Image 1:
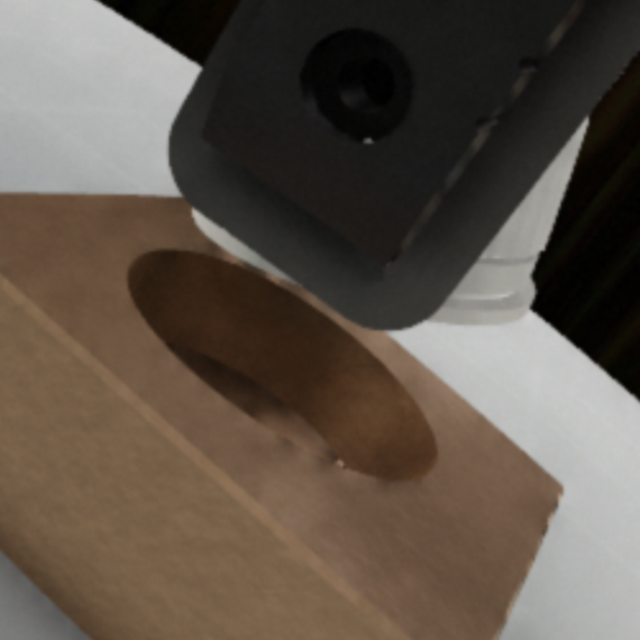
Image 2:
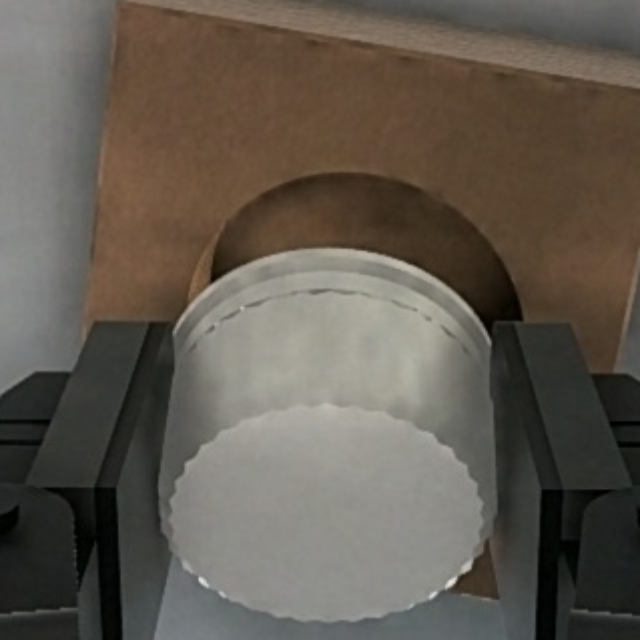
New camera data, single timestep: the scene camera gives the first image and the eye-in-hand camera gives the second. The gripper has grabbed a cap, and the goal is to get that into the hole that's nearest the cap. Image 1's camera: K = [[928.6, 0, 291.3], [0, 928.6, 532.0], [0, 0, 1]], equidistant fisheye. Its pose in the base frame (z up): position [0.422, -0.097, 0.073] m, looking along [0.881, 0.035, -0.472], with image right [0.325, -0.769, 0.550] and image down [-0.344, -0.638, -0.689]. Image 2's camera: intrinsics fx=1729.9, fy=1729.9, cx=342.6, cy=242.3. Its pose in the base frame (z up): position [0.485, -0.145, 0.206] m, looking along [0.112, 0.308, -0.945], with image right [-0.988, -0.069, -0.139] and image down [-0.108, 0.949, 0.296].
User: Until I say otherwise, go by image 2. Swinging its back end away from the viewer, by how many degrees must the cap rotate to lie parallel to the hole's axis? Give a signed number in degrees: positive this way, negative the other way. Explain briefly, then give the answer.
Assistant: If it were straight, the cap would be seen about 24° from end-on
It's seen about 39° from end-on
Its back end leans 39 - 24 = 15° away from the viewer, so its leading end points toward the viewer
Answer: -15
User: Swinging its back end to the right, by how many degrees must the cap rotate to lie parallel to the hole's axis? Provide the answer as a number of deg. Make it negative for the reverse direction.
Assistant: -13
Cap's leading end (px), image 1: x=363, y=246
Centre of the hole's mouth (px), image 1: x=289, y=352
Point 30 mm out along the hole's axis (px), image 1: x=485, y=87
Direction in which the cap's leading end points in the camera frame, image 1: [-0.25, 0.79, 0.57]
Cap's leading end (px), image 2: x=331, y=383
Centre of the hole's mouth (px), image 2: x=354, y=336
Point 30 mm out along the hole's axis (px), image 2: x=306, y=460
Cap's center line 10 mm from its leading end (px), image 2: x=330, y=454
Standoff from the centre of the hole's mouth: 12.2 mm
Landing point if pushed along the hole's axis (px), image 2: x=349, y=338
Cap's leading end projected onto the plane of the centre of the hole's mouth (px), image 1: x=288, y=349
